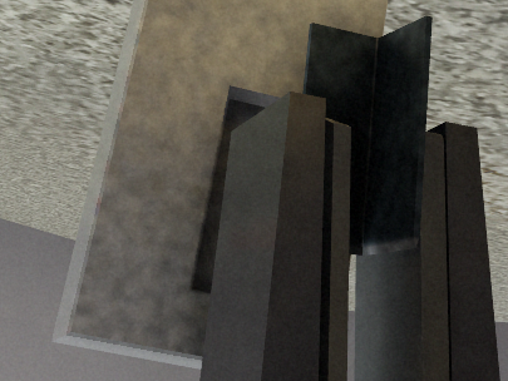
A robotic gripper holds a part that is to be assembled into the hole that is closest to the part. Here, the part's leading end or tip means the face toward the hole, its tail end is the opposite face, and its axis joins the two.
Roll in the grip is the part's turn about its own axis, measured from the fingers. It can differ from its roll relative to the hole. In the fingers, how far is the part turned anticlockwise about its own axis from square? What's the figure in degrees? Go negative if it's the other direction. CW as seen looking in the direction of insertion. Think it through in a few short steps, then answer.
Across its leading end, its midline runs from (326, 250) to (345, 32)
Square in the fingers, that would run from (327, 250) to (344, 32)
So it's rolled about 1° clockwise
Final answer: -1
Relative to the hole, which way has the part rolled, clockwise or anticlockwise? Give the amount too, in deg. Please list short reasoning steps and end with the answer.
Across its leading end, its midline runs from (326, 250) to (345, 32)
Matched to the hole, that would run from (319, 249) to (352, 34)
So it's rolled about 4° anticlockwise
Final answer: anticlockwise, 4°
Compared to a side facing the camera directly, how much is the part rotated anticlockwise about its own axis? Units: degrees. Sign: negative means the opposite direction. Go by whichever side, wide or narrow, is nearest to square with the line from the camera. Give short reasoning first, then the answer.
Across its leading end, its midline runs from (326, 250) to (345, 32)
Square to the camera, that would run from (372, 245) to (302, 33)
So it's rolled about 26° clockwise
Final answer: -26
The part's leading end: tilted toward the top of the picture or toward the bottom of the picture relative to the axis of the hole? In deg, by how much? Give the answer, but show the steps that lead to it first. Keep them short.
Leading end at (336, 137)
10 mm back along its center line: (378, 123)
If it were straight, that would be at (364, 119)
The difference has a component of 2.3 px toward the bottom of the picture
At about 9.41 px/mm, that's 2.3 / 9.41 = 0.2 mm
Its tail end leans asin(0.2 / 10) = 1° that way, so its leading end points toward the top of the picture
Final answer: up, 1°
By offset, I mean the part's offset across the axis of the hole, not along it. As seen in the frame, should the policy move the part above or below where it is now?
Below
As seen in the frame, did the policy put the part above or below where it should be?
Above
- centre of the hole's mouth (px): (254, 193)
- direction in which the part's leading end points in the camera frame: [-0.44, 0.32, 0.84]
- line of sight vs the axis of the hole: 16°
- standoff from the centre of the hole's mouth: 34.9 mm
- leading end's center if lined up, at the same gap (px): (327, 147)
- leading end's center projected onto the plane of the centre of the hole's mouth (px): (262, 184)
